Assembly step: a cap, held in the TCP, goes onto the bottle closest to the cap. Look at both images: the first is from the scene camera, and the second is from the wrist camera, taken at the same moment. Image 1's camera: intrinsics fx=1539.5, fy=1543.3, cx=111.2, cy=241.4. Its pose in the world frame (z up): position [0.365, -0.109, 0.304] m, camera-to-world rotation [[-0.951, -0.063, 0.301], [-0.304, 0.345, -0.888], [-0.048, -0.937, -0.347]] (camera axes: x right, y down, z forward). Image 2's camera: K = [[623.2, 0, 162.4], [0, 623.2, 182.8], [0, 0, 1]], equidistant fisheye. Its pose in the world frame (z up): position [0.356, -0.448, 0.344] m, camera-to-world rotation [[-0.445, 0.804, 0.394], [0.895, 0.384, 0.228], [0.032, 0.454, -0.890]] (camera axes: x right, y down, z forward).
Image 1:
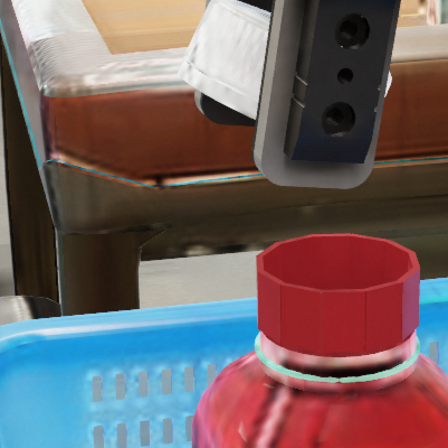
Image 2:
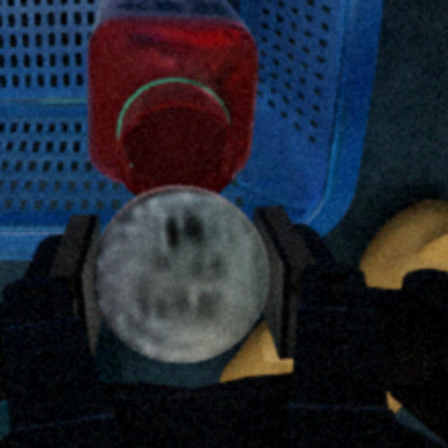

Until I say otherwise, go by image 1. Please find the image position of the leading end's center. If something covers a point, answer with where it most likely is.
[269, 111]
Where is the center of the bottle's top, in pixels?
[336, 261]
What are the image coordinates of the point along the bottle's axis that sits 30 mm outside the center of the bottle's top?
[337, 122]
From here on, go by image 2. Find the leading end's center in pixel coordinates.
[178, 267]
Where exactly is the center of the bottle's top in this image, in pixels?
[177, 158]
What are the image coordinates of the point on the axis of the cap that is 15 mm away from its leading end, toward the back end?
[181, 277]
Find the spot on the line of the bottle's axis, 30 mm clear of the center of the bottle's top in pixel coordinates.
[184, 211]
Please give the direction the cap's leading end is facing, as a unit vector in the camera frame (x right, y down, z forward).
[-0.01, -0.02, 1.00]
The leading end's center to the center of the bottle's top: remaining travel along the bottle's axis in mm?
33.3 mm
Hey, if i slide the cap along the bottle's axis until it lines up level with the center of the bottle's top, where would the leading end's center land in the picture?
[172, 201]
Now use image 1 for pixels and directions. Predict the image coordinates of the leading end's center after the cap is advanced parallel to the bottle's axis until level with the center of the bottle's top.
[271, 266]
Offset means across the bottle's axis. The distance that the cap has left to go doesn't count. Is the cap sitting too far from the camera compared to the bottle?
No
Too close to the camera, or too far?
Too close.
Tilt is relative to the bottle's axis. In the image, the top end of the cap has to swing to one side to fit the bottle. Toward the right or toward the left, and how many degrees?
Toward the left, 24.6°
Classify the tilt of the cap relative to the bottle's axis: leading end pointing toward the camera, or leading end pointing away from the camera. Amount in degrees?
Toward, 8.2°
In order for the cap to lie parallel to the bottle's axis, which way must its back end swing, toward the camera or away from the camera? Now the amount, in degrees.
Toward, 8.2°
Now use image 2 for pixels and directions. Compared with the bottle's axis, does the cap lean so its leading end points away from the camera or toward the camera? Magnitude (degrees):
Away, 25.8°
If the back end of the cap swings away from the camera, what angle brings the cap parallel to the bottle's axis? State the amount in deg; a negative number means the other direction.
25.8
